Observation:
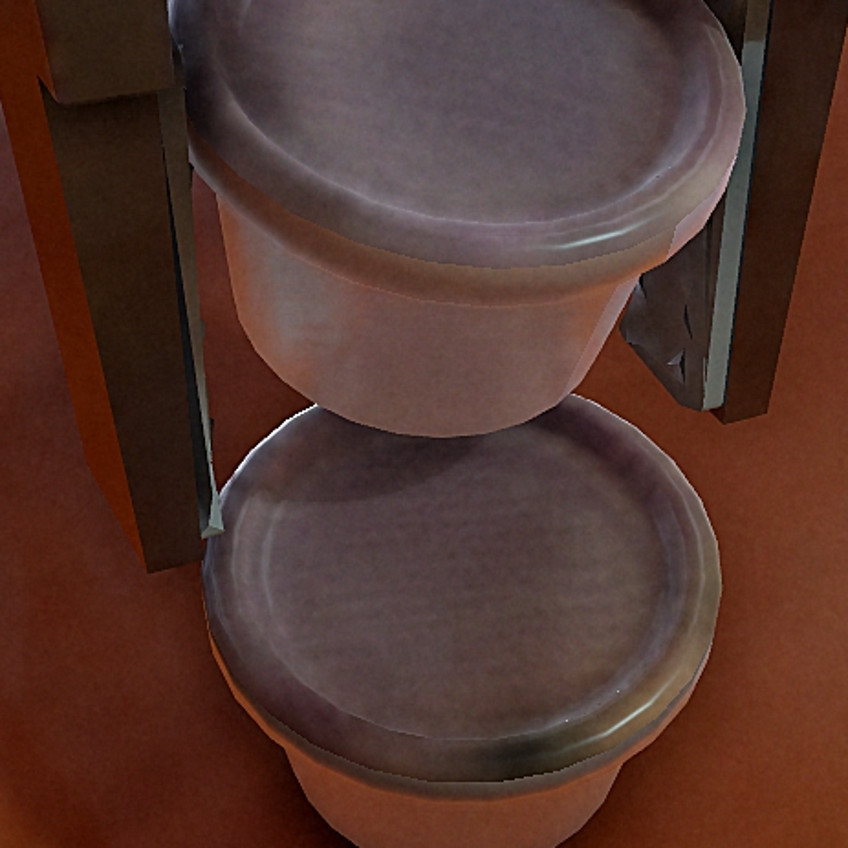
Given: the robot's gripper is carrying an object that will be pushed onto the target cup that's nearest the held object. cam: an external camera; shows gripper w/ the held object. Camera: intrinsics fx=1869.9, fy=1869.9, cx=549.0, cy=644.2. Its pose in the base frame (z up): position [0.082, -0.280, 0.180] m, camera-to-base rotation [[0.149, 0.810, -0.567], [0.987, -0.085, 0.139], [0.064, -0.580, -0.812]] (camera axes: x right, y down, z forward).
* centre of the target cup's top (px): x=463, y=552
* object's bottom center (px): x=420, y=300
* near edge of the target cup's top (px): x=460, y=777
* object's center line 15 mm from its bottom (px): x=443, y=160
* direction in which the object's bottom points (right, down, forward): [-0.17, 0.55, 0.82]
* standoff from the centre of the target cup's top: 8 mm
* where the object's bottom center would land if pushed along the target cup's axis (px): x=419, y=371
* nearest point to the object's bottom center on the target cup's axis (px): x=466, y=485

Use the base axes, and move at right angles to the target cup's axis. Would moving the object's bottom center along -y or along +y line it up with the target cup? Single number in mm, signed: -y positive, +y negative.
-1

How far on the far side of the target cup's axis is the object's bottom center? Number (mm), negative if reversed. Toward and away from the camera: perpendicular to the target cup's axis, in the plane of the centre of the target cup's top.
19

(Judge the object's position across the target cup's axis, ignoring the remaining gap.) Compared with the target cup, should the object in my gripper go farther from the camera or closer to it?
It should go closer to the camera.

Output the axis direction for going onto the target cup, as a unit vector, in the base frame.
[0.00, 0.00, -1.00]

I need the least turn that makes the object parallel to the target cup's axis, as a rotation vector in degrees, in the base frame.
[6, -3, 0]

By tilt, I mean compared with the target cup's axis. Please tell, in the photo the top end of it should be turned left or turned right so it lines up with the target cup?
left

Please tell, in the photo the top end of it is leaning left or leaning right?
right

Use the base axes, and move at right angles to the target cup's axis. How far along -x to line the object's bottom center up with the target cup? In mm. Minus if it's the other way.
-20

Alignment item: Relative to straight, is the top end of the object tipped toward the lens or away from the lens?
The top end is tipped 2° toward the lens.
